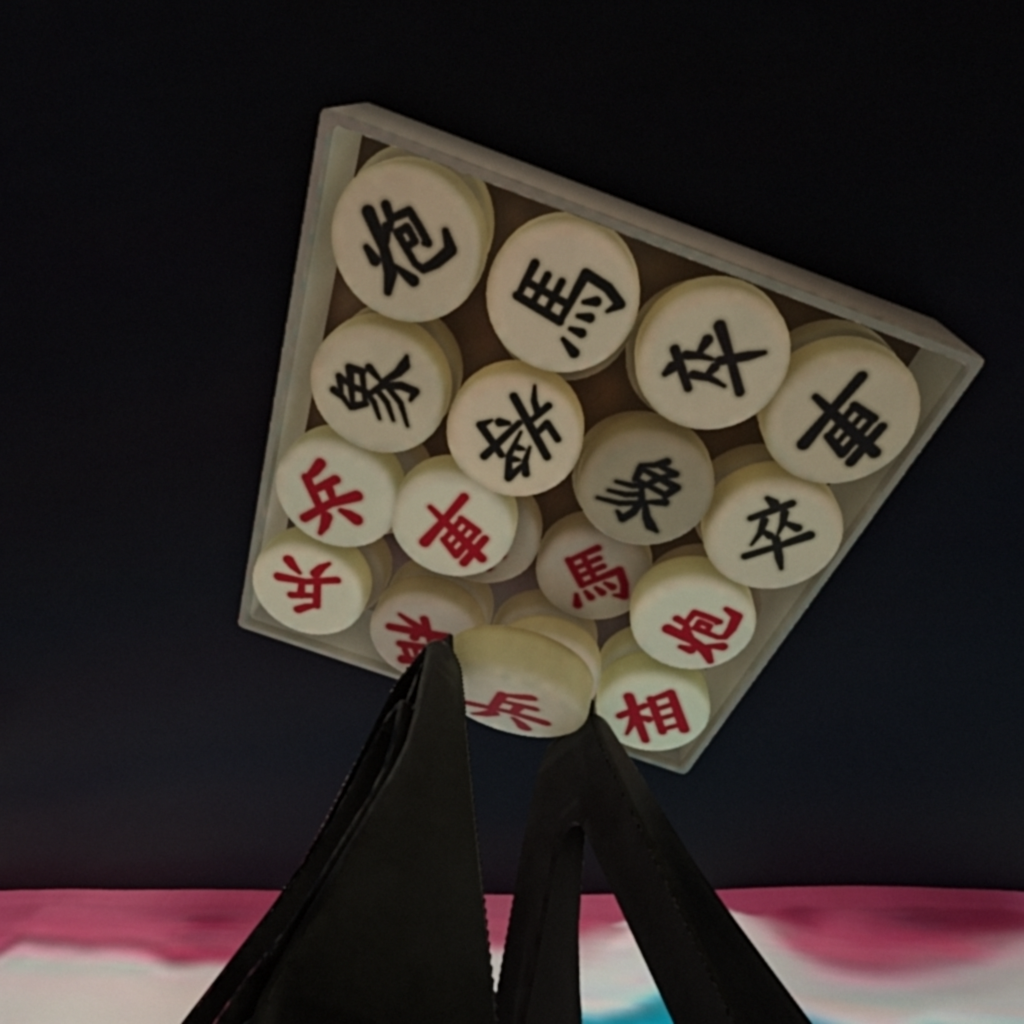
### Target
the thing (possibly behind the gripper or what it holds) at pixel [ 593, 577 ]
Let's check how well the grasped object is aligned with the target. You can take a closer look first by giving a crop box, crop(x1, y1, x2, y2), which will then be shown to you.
crop(340, 390, 730, 780)
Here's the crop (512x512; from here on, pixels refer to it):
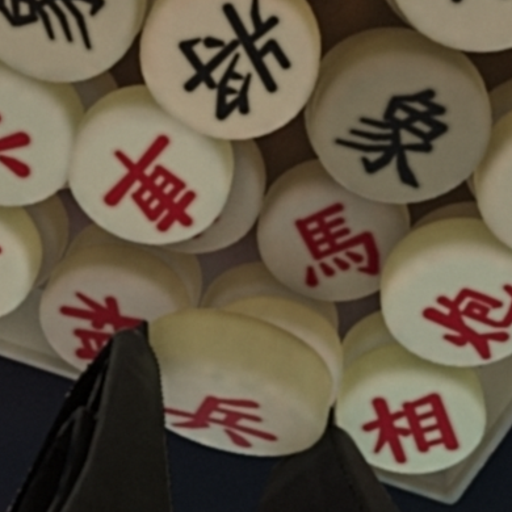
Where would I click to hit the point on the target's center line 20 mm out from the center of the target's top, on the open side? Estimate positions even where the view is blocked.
(328, 322)
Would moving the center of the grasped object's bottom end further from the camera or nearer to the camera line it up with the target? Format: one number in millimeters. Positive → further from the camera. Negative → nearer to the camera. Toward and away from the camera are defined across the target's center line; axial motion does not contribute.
8.2
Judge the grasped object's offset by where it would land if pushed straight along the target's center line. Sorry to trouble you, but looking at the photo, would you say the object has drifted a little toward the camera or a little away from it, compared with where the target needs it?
toward
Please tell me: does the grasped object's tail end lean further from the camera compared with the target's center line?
Yes
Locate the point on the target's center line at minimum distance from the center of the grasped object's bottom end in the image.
(323, 408)
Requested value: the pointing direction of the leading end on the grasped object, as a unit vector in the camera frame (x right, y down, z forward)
[0.25, -0.77, 0.59]
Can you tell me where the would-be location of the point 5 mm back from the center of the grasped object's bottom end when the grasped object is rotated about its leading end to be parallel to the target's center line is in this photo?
(234, 380)
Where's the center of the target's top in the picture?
(332, 246)
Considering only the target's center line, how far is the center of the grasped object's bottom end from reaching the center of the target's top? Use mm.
38.1 mm
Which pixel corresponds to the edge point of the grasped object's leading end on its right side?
(334, 376)
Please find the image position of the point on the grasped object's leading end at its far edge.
(242, 394)
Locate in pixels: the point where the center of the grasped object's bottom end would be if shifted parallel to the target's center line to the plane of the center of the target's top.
(264, 199)
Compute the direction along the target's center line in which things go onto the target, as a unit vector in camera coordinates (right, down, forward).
[0.13, -0.52, 0.85]
